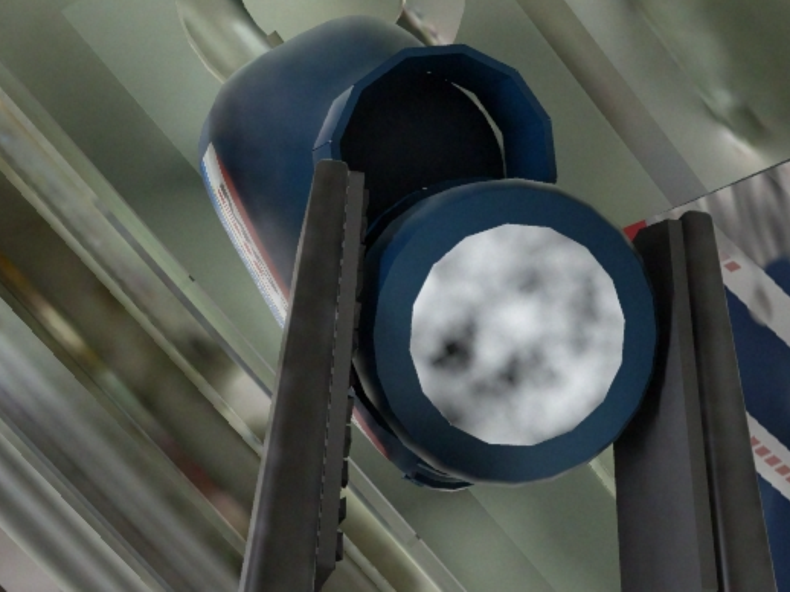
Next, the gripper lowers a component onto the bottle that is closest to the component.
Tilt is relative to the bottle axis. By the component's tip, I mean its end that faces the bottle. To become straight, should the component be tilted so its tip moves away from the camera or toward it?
It should be tilted so its tip moves toward the camera.
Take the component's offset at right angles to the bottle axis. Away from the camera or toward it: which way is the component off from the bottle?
away
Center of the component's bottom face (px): x=474, y=318
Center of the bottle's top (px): x=447, y=160
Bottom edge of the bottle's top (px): x=439, y=277
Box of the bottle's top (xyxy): [331, 43, 557, 276]
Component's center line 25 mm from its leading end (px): x=519, y=334
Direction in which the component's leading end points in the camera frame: [-0.19, 0.01, 0.98]
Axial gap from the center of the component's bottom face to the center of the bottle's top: 4.4 mm
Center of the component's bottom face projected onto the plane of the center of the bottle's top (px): x=466, y=315
